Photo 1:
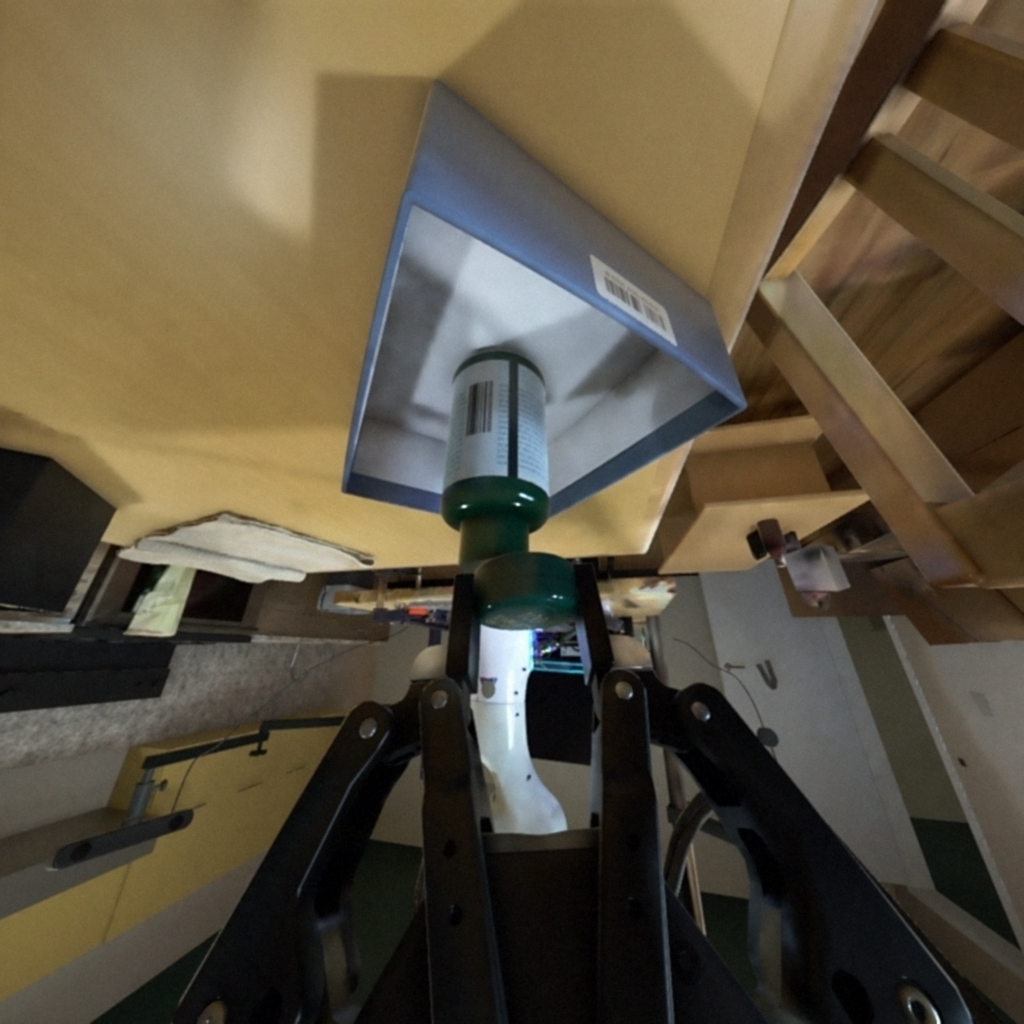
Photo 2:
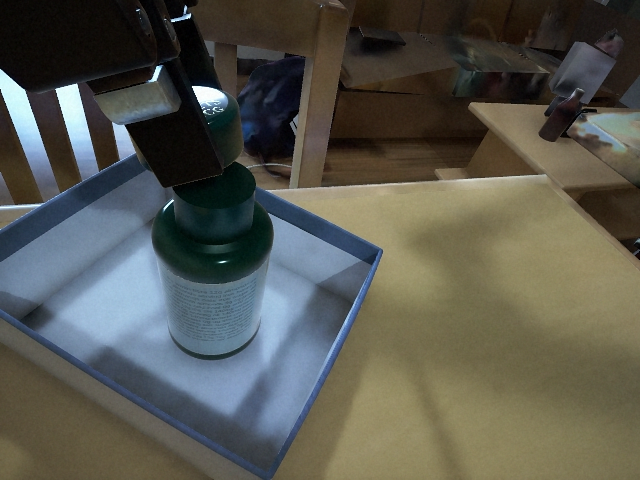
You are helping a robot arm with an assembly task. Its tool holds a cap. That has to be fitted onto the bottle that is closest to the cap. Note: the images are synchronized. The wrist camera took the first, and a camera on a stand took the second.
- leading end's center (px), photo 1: (523, 573)
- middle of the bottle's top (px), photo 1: (493, 568)
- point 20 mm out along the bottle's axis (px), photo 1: (492, 617)
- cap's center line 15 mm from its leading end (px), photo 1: (526, 610)
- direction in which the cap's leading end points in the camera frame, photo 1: [-0.05, -0.83, 0.55]
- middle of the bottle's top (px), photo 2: (214, 181)
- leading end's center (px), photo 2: (192, 149)
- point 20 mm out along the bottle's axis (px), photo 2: (214, 135)
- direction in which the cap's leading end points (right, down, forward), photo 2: [-0.01, 0.72, 0.70]
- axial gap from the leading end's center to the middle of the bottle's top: 4.0 mm
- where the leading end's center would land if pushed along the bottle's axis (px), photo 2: (193, 158)
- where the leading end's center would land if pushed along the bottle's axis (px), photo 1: (523, 563)

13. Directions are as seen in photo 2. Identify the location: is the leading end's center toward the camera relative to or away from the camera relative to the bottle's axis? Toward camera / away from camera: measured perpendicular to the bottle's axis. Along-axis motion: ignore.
away

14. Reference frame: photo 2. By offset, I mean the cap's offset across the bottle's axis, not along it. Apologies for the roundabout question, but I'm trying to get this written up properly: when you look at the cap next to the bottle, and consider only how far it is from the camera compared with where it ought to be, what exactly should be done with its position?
Move it closer to the camera

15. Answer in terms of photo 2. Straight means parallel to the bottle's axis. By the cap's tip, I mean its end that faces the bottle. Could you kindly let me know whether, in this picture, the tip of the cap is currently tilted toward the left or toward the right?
The tip is tilted toward the right.

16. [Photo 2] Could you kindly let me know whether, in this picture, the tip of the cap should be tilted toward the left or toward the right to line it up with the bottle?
The tip should be tilted toward the left.

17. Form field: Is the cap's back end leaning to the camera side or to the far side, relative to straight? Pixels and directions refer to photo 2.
The back end leans 5.1° to the far side.

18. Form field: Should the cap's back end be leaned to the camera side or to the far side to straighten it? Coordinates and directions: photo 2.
The back end should be leaned 5.1° to the camera side.

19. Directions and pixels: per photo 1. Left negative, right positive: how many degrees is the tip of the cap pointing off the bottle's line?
-3.4°

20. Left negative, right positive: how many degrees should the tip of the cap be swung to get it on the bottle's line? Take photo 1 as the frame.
3.4°
